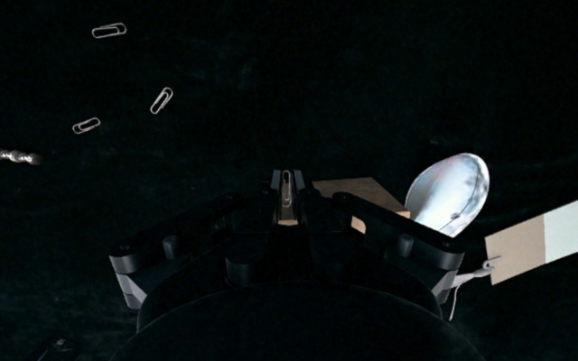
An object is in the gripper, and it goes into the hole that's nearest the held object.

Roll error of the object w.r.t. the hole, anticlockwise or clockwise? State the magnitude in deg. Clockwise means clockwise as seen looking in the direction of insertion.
Hard to tell from this view: somewhere between 22° clockwise and 21° anticlockwise. A closer look or another angle would help.
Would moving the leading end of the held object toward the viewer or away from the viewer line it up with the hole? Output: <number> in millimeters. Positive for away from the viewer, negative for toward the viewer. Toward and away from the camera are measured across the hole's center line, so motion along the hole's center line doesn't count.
+7.3
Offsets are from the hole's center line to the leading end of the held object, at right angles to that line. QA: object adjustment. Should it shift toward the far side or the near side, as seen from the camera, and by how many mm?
Far side, 7.3 mm
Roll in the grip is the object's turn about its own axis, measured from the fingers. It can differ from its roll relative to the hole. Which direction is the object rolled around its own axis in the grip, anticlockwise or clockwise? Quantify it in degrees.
Hard to tell from this view: probably between 33° clockwise and 10° anticlockwise. A closer look or another angle would help.
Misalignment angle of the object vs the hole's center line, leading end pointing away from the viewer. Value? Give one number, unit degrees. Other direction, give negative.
-10
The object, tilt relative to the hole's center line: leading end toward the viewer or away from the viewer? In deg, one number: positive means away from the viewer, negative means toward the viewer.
-10
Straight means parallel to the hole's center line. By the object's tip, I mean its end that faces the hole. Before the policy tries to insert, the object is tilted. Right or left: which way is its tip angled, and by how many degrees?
Left, 7 degrees
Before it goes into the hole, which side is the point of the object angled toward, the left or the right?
It's angled toward the left.
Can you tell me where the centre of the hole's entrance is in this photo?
(286, 204)
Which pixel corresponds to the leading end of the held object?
(285, 206)
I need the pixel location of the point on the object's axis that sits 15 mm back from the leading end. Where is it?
(286, 188)
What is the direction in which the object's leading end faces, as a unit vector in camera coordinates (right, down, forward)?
[-0.03, 0.98, 0.17]
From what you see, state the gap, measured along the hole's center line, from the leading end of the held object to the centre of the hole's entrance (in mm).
1.4 mm
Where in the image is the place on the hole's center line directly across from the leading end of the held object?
(286, 202)
